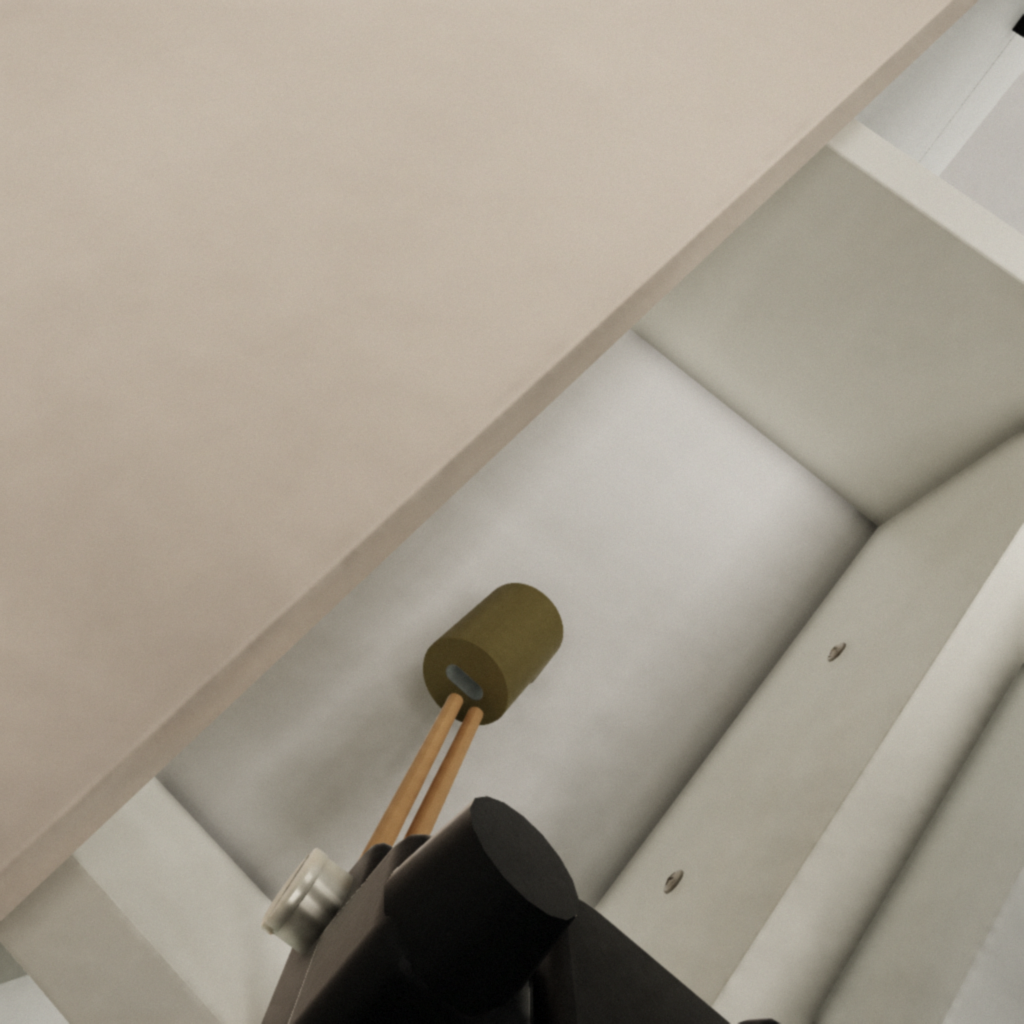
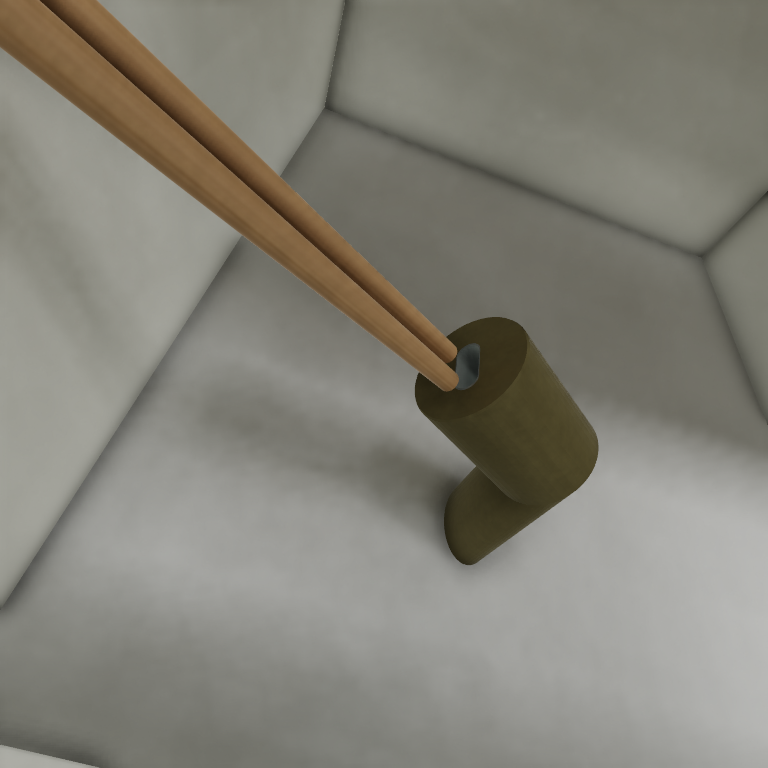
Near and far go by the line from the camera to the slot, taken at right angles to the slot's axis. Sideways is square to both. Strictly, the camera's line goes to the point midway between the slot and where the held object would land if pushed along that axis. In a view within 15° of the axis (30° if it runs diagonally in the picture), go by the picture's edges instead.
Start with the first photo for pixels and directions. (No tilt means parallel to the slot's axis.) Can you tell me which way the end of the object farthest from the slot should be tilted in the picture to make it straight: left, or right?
Left
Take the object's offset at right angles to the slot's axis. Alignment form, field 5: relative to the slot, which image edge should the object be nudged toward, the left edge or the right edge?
Left edge
